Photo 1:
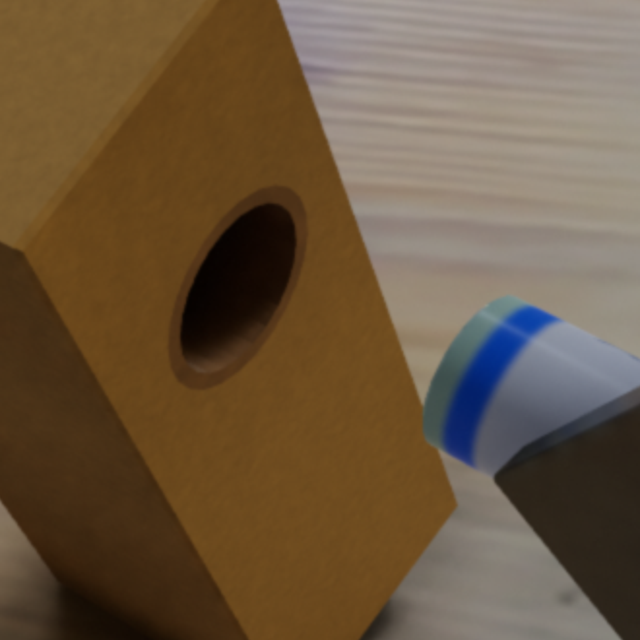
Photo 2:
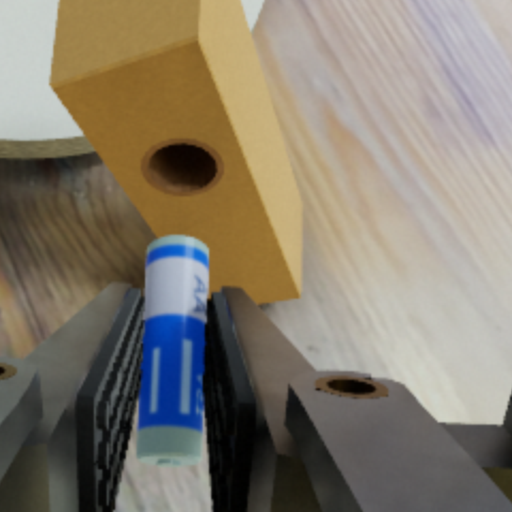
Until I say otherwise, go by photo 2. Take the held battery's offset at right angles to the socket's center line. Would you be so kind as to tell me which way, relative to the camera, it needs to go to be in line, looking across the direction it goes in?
Away from the camera
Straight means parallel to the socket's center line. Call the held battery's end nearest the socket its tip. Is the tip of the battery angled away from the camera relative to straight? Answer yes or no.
no
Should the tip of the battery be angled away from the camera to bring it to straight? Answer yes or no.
yes
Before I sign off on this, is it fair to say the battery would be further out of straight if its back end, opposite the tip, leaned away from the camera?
Yes
